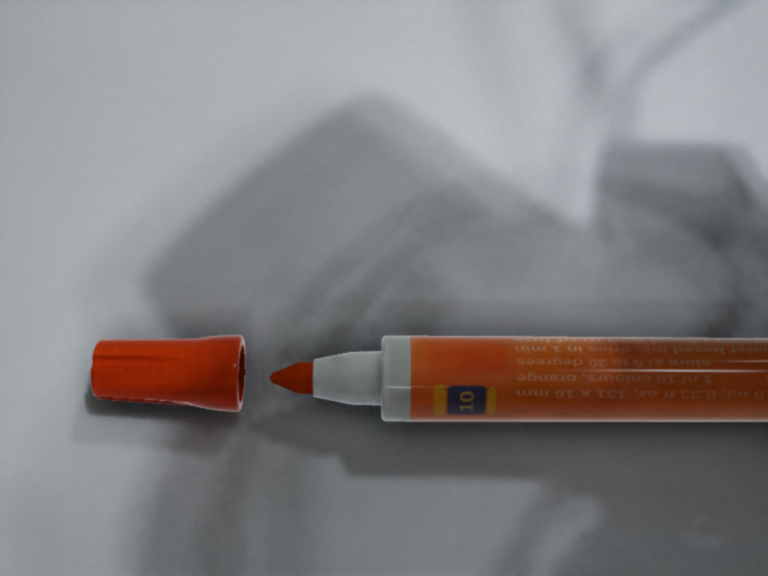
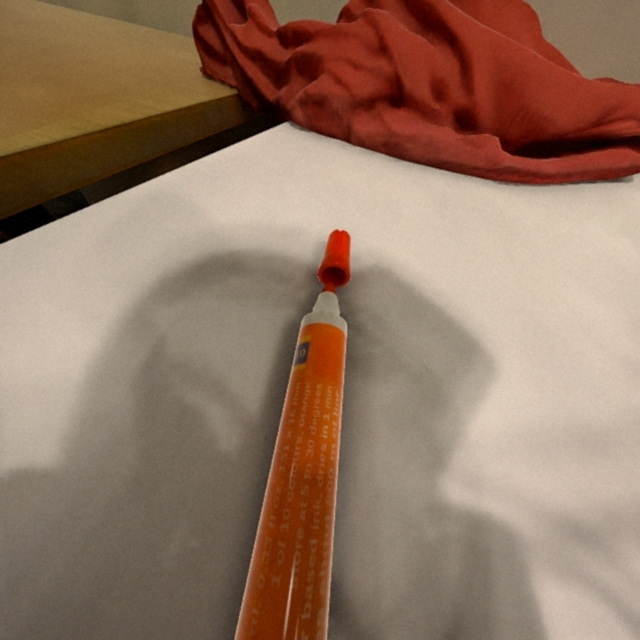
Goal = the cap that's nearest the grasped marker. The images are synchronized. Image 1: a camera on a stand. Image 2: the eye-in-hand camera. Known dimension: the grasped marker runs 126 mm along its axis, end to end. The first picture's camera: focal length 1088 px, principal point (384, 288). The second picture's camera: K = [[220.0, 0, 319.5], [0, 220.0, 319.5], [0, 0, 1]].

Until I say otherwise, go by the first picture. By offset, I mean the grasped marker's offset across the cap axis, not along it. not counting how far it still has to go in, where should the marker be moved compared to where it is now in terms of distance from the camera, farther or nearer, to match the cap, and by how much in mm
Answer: farther, 2 mm

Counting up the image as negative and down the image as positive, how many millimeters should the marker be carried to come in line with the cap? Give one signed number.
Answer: -1 mm

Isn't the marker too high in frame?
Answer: No

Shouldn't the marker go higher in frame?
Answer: Yes
